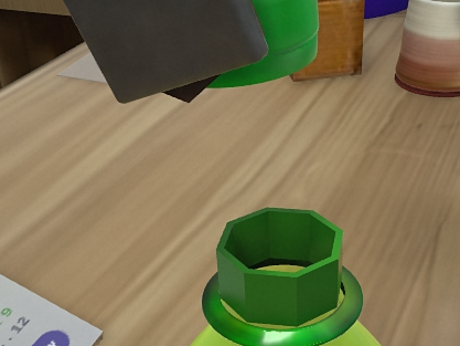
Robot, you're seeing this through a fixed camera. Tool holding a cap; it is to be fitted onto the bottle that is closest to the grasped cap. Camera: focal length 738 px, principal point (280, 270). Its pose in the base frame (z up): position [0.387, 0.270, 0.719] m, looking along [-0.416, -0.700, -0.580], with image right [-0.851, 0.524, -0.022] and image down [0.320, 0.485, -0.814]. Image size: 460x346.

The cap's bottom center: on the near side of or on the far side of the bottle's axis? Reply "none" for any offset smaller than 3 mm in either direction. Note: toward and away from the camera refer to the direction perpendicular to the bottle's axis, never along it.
Far side
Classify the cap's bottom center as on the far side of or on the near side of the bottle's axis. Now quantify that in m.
Far side, 0.0096 m
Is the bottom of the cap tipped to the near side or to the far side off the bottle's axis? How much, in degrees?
Near side, 1°
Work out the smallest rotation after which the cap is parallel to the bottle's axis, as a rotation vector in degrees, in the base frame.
[-2, -3, 0]
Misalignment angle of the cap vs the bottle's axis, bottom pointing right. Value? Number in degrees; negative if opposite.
3
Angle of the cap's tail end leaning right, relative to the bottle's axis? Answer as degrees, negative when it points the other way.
-3
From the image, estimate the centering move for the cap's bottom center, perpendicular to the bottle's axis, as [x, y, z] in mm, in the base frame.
[-1.4, 11.8, 0.0]
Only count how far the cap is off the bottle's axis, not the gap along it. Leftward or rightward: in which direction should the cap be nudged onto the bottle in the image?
Rightward
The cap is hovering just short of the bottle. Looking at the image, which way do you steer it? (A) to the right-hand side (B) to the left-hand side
A
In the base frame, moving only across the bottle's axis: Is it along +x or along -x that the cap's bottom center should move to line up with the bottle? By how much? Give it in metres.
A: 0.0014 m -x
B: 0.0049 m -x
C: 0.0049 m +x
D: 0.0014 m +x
A
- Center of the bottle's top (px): (280, 239)
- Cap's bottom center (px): (234, 56)
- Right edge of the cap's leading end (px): (317, 48)
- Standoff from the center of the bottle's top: 0.0321 m
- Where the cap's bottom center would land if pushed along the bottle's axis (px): (243, 214)
